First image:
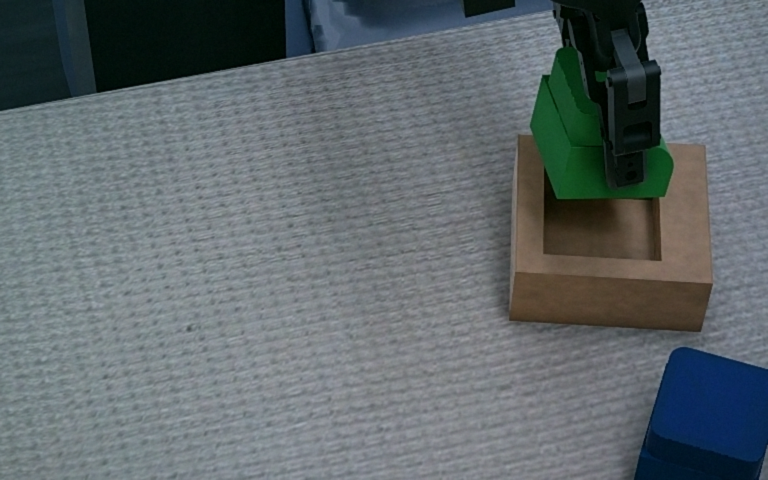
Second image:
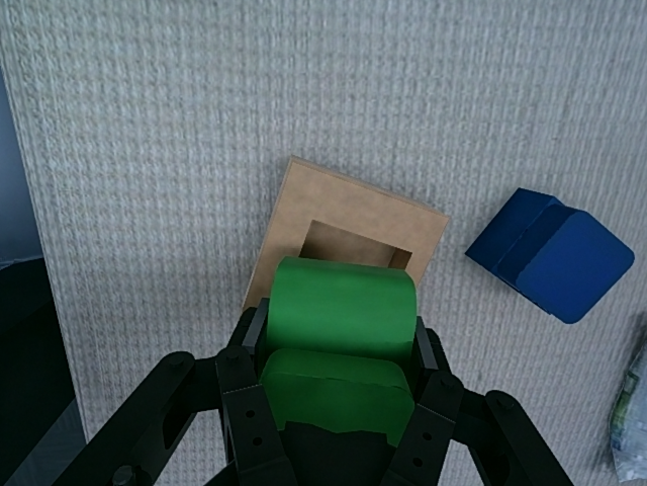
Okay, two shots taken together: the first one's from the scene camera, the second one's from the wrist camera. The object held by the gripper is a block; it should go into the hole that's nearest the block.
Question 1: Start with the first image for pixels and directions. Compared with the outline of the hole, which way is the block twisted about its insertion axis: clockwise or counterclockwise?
It's twisted counterclockwise.
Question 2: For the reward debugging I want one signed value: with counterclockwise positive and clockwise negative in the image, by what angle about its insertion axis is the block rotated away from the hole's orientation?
13.5°
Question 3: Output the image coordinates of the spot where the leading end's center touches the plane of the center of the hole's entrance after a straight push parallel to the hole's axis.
(589, 201)
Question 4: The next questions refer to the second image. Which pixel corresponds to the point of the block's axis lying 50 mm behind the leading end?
(337, 365)
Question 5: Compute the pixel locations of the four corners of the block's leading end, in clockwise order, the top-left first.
(284, 255), (404, 269), (388, 382), (274, 367)
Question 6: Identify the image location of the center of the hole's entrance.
(344, 284)
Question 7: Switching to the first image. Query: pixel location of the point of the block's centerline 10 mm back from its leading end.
(600, 147)
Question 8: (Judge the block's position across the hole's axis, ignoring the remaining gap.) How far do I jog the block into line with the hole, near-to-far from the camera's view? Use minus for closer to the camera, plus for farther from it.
-6 mm
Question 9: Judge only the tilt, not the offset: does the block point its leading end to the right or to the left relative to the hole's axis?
left
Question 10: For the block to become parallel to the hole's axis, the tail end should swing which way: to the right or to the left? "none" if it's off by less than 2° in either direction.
left
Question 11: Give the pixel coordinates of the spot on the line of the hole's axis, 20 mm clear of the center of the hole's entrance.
(605, 189)
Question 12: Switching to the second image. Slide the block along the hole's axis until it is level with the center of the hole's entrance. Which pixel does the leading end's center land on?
(330, 290)
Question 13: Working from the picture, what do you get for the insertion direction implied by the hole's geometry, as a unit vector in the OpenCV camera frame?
[-0.09, -0.30, 0.95]
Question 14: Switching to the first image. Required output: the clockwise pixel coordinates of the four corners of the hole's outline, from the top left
(544, 163), (658, 170), (661, 261), (543, 254)
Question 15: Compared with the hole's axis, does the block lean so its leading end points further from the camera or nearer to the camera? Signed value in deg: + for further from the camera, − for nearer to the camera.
-10.9
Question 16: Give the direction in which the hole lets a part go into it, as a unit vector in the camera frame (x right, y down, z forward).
[-0.02, 0.62, 0.79]
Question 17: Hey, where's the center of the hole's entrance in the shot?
(601, 211)
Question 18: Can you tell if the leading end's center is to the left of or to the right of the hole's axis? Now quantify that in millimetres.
left, 8 mm
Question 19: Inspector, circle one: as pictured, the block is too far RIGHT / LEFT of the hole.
Left
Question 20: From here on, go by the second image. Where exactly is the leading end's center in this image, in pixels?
(337, 320)
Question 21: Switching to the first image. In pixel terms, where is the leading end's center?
(596, 160)
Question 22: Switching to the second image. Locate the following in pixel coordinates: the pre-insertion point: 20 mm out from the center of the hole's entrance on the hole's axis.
(349, 298)
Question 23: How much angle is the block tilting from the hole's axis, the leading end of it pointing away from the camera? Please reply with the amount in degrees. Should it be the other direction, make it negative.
11.3
